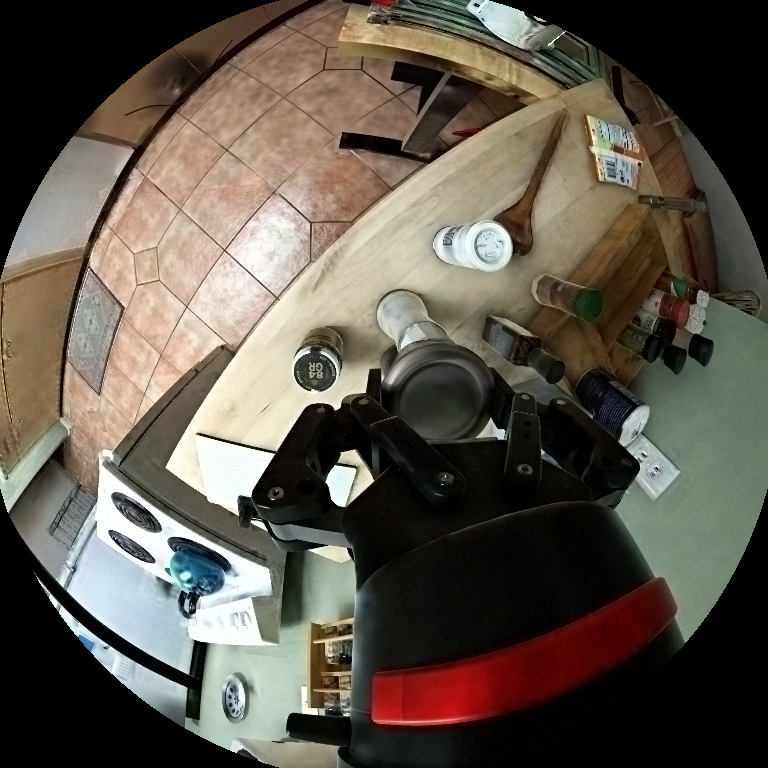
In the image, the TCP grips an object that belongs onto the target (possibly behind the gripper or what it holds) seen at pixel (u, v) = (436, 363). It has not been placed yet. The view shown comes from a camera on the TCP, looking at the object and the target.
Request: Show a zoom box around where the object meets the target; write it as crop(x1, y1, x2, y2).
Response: crop(320, 300, 500, 480)
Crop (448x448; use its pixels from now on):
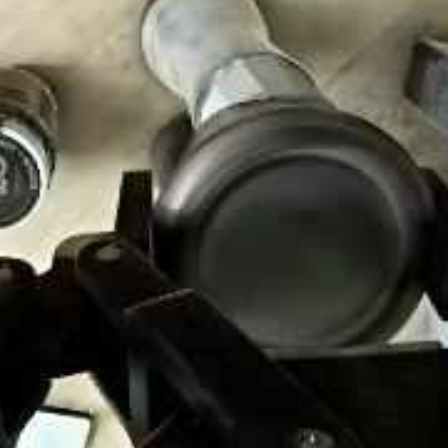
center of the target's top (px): (289, 159)
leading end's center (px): (259, 180)
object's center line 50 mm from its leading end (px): (291, 242)
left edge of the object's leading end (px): (176, 181)
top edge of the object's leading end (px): (262, 98)
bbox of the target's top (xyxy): [221, 93, 352, 220]
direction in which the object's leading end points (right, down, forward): [-0.01, -0.32, 0.95]
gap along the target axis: 8.2 mm
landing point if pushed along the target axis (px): (253, 168)
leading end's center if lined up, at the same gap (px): (296, 170)
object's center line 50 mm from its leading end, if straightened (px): (309, 272)
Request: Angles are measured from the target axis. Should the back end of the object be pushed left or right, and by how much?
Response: Right, 6°
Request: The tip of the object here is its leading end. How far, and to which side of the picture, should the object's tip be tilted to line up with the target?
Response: 6° to the left
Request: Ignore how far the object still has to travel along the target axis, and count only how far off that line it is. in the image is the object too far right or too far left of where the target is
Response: too far left
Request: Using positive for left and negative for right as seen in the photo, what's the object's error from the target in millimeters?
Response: +11.2 mm
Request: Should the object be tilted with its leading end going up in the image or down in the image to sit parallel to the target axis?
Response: up
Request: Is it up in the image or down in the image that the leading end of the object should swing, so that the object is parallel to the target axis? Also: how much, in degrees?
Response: up, 9 degrees
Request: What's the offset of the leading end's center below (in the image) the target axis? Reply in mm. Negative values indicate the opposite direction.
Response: 2.7
